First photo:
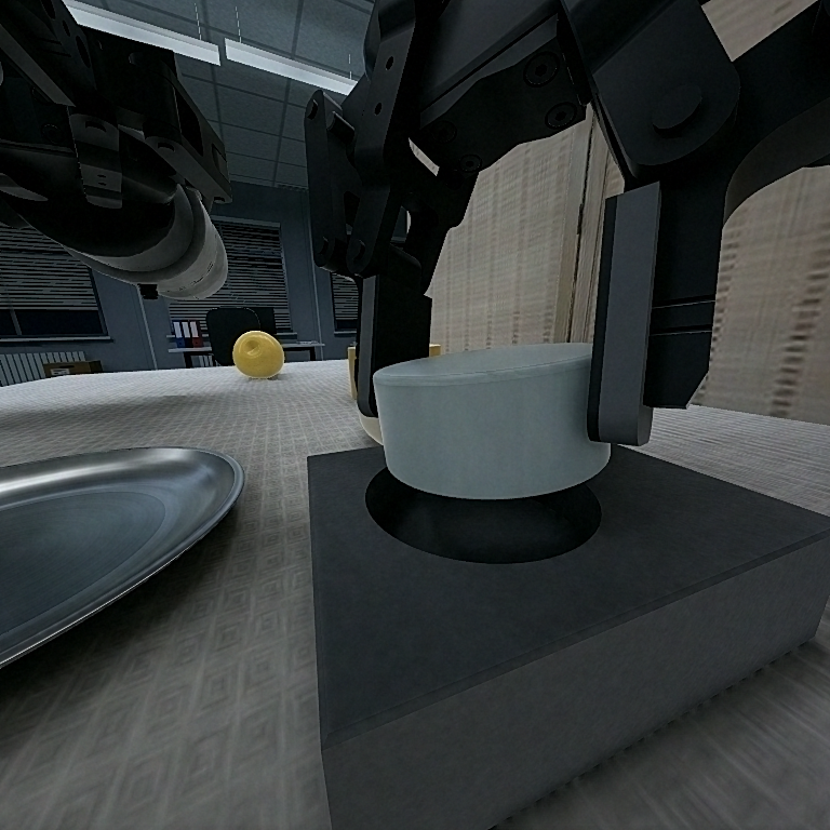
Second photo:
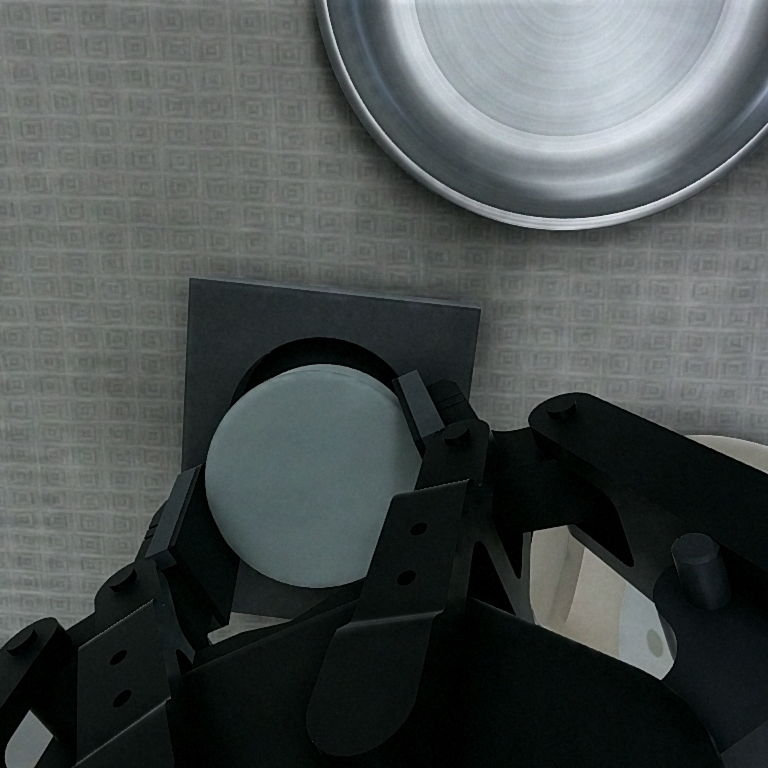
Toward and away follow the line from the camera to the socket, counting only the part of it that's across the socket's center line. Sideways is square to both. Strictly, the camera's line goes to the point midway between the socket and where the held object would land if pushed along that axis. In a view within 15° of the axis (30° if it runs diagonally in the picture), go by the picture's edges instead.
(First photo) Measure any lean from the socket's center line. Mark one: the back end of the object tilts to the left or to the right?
left
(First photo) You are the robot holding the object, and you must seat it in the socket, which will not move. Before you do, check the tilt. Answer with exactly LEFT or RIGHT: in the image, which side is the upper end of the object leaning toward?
LEFT
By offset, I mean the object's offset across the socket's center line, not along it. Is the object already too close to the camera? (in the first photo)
No
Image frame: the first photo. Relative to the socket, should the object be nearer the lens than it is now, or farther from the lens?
Nearer
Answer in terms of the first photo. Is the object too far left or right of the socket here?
right
